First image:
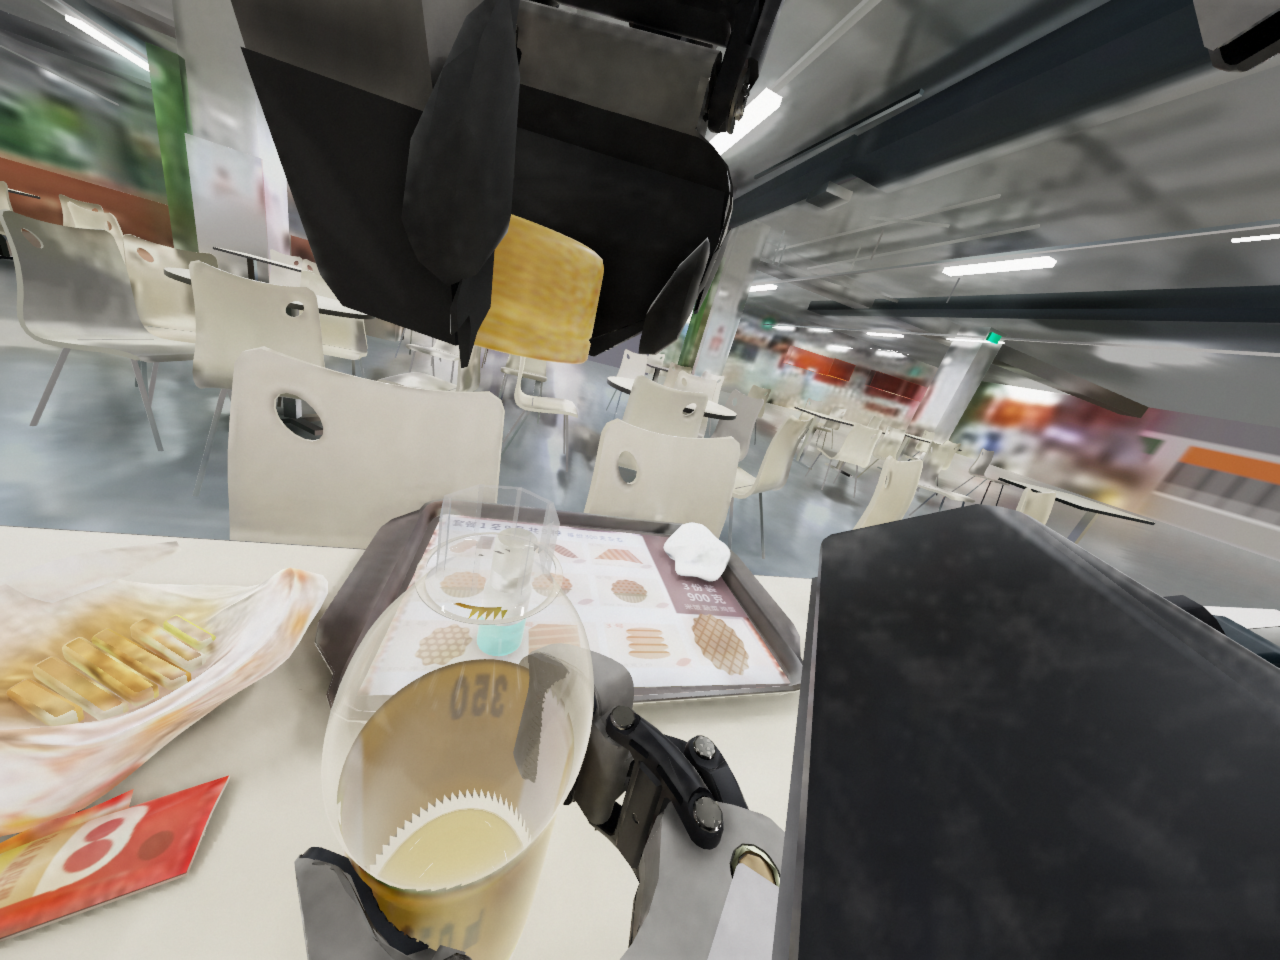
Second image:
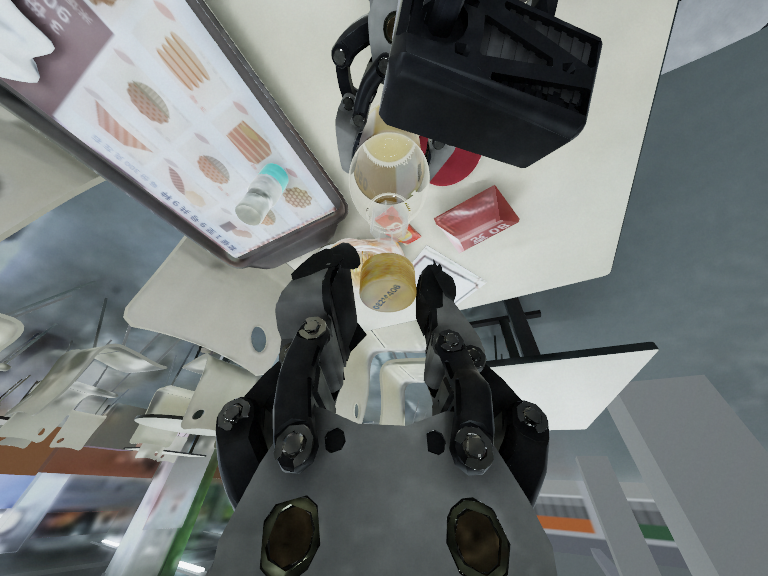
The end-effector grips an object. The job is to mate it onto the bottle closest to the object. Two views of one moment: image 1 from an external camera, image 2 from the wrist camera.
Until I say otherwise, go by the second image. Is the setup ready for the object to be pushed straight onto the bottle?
Not yet. Shift the object 4 mm towards the camera. Then slide it straight on.
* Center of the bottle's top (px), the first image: (503, 509)
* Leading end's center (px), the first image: (505, 340)
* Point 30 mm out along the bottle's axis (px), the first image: (525, 361)
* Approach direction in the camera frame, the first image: [-0.26, 0.90, 0.35]
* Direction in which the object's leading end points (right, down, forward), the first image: [-0.26, 0.89, 0.37]
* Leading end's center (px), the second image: (387, 272)
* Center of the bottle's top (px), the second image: (388, 229)
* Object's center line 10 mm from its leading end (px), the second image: (387, 286)
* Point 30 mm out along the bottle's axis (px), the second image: (388, 263)
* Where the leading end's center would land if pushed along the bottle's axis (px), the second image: (388, 235)
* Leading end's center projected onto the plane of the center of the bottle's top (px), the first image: (484, 502)
